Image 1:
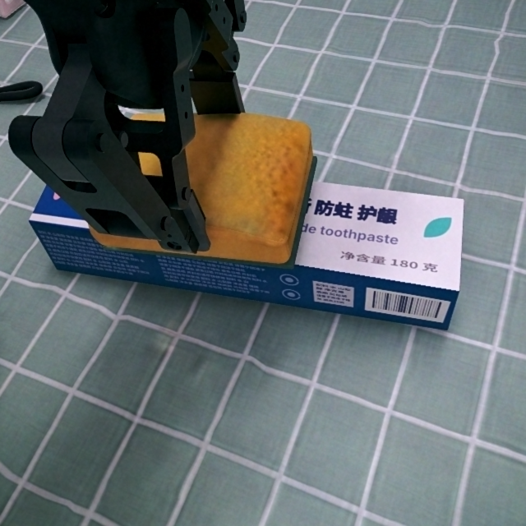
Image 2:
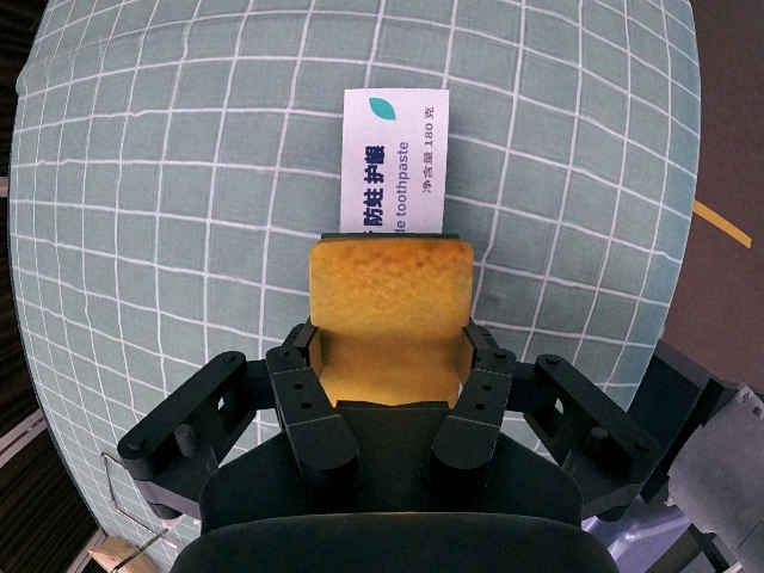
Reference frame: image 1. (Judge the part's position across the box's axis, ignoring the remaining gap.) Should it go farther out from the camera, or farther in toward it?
Farther in toward the camera, 4.7 mm.

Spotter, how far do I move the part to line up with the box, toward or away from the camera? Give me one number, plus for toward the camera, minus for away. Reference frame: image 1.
+4.7 mm

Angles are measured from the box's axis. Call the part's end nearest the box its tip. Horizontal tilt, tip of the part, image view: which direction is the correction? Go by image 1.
Left

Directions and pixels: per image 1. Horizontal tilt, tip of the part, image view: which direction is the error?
Right

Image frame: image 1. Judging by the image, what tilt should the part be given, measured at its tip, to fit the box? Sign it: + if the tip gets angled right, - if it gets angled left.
-2°

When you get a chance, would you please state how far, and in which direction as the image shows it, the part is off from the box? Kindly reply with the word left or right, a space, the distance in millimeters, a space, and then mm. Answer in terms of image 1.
left 9.4 mm
